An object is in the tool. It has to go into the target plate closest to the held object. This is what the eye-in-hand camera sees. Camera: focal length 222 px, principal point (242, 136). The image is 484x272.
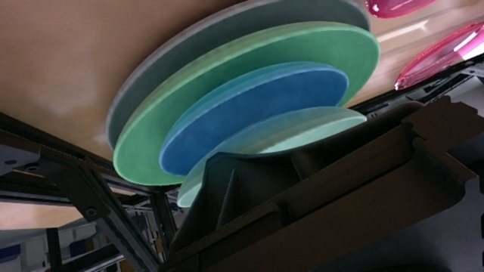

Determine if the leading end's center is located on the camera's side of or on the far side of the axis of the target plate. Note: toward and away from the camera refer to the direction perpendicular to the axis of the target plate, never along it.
far side
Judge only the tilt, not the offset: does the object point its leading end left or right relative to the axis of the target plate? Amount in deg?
0°
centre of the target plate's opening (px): (256, 135)
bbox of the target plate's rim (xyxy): [162, 70, 345, 174]
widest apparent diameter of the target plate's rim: 201 px
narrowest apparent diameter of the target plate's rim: 64 px
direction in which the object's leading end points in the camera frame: [-0.39, -0.87, 0.31]
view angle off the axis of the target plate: 73°
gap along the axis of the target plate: 0.0025 m
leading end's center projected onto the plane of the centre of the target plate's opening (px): (257, 138)
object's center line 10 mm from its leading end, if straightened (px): (262, 148)
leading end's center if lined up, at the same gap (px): (257, 137)
